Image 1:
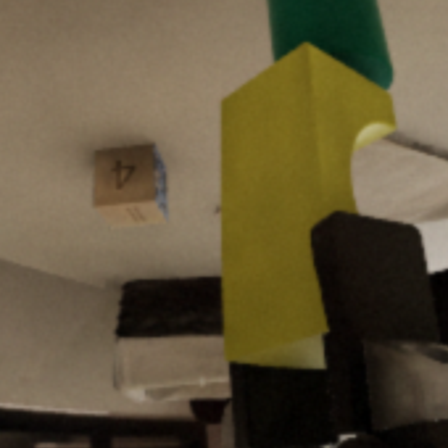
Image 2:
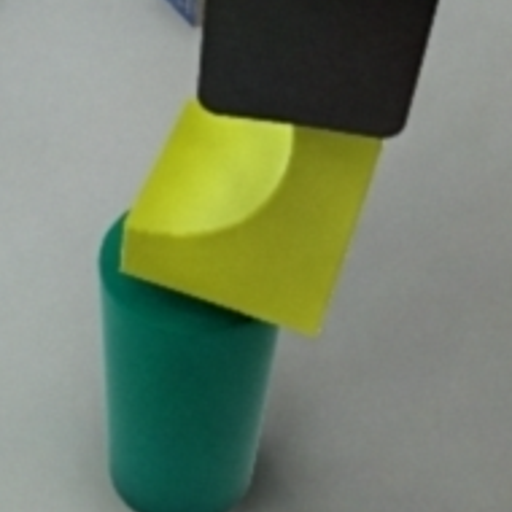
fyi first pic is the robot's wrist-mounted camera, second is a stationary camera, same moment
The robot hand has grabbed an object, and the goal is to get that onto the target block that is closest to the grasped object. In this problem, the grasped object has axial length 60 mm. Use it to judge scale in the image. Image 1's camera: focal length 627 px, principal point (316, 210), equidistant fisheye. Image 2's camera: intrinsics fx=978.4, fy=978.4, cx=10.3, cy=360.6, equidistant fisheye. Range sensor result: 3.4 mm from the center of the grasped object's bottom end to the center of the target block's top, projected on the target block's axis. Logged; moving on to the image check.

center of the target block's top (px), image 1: (335, 86)
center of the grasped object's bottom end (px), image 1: (306, 96)
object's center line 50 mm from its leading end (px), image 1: (323, 304)
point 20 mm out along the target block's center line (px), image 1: (347, 160)
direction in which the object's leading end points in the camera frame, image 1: [-0.08, -0.91, 0.42]
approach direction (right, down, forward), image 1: [-0.12, -0.93, 0.35]
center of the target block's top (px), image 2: (194, 257)
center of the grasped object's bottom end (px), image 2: (245, 233)
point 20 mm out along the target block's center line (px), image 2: (198, 155)
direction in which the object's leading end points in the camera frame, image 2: [0.04, 0.56, 0.83]
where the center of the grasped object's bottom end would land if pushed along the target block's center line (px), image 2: (244, 249)
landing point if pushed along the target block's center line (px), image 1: (304, 84)
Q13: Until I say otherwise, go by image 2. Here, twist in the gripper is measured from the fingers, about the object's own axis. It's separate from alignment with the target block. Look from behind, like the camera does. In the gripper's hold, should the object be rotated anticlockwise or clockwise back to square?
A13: It should be rotated anticlockwise by 12 degrees.
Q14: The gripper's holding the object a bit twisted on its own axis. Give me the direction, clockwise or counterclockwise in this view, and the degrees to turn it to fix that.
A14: Counterclockwise, 12°
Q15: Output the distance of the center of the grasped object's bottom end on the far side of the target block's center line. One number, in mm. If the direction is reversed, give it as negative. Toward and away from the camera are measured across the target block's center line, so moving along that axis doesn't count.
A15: 2.4
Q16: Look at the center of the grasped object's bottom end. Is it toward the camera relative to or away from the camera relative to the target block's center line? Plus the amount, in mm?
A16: away, 2.4 mm
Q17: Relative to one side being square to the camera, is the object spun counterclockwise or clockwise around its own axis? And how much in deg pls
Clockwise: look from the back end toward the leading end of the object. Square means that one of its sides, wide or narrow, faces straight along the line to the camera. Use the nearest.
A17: clockwise, 7 degrees
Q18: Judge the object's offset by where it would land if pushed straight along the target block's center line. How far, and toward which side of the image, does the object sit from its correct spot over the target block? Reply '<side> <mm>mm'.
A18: right 7.3mm
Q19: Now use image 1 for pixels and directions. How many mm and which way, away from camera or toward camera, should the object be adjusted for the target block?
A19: 2.6 mm away from the camera.
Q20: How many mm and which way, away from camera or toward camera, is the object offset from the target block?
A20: 2.6 mm toward the camera.
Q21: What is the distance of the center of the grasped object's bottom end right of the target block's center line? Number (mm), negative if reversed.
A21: -7.3
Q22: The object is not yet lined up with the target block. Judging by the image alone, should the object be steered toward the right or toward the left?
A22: Toward the right
